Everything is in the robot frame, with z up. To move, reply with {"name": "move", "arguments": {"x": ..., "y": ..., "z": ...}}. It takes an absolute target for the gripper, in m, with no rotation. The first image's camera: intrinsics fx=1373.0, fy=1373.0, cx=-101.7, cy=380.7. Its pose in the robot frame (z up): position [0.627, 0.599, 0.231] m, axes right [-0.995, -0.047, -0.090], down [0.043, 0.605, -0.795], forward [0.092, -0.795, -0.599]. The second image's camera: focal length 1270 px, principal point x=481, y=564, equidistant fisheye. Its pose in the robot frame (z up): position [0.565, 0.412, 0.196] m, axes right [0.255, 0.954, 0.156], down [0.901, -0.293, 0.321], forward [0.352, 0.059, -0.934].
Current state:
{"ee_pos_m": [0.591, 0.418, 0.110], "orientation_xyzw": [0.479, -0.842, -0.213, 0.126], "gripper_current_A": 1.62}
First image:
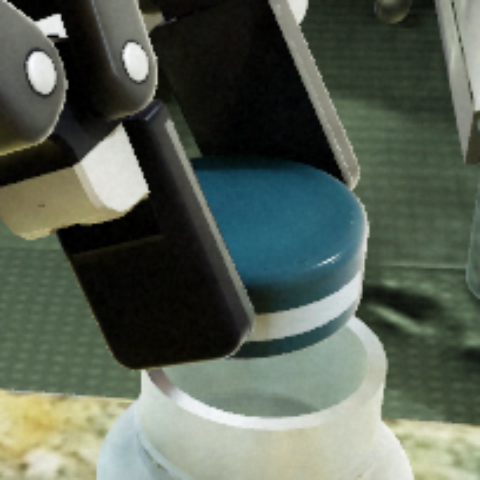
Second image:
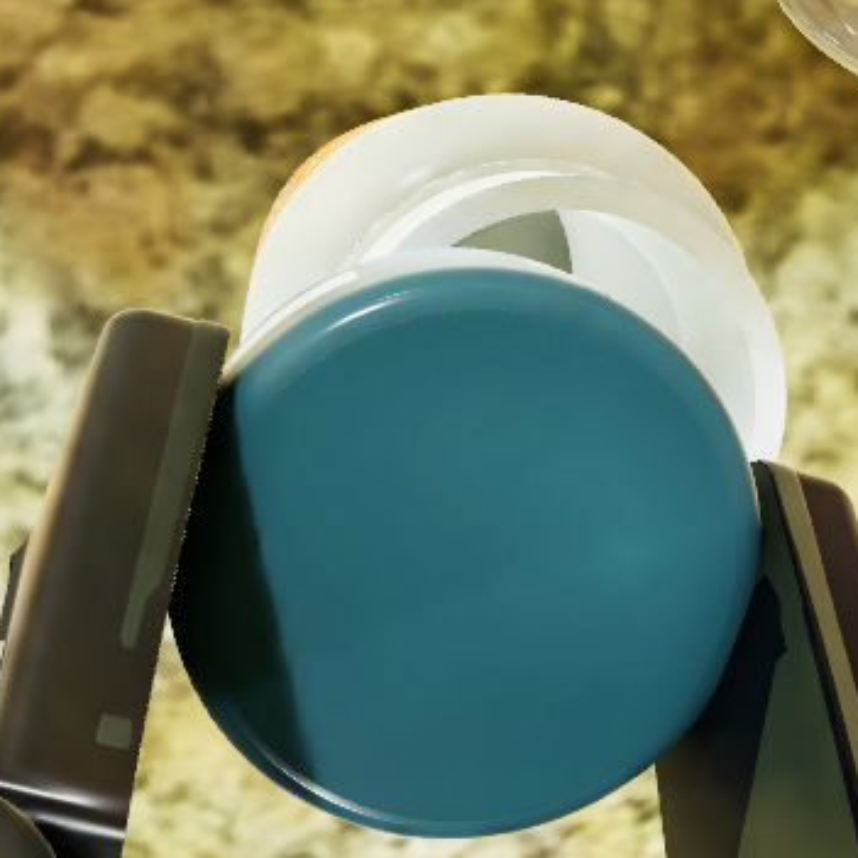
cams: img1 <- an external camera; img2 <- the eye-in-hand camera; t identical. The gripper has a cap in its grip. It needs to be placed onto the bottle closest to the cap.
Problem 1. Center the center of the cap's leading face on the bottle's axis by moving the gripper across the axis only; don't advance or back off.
{"name": "move", "arguments": {"x": 0.588, "y": 0.429, "z": 0.110}}
